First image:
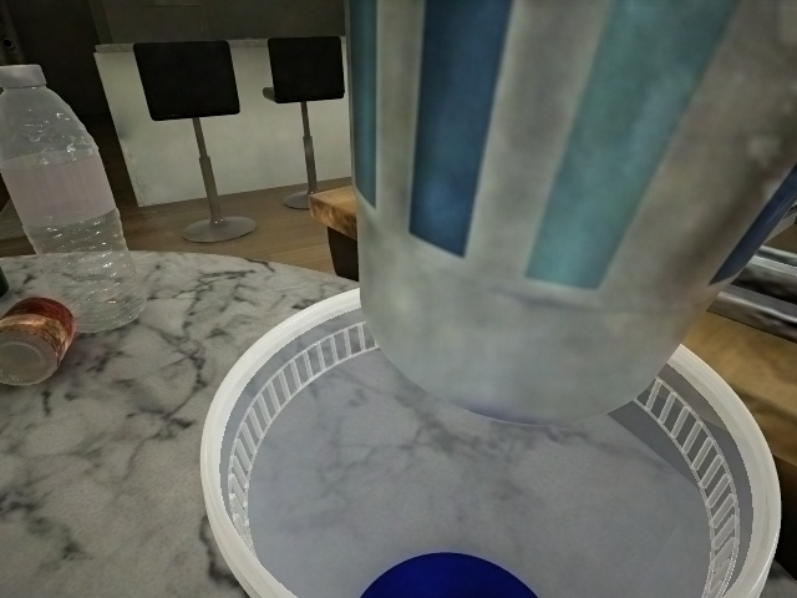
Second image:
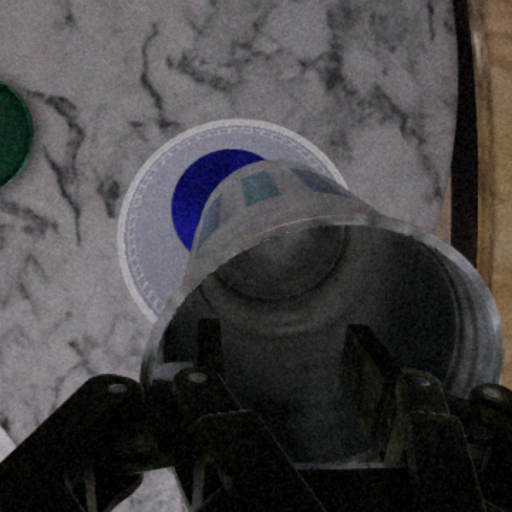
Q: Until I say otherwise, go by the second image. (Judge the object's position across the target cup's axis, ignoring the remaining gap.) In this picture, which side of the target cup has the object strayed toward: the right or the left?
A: It has strayed toward the right.

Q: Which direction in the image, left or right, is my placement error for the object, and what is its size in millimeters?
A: Right, 15.1 mm

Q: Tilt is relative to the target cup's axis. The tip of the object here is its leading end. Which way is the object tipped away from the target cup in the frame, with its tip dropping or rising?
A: rising

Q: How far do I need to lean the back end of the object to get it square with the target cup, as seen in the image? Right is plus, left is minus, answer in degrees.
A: -2°

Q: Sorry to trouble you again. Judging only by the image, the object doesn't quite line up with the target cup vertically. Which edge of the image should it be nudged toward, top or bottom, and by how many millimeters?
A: Bottom, 7.5 mm

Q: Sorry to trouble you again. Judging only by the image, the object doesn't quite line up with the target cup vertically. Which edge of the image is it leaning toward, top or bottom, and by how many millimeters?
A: Top, 7.5 mm
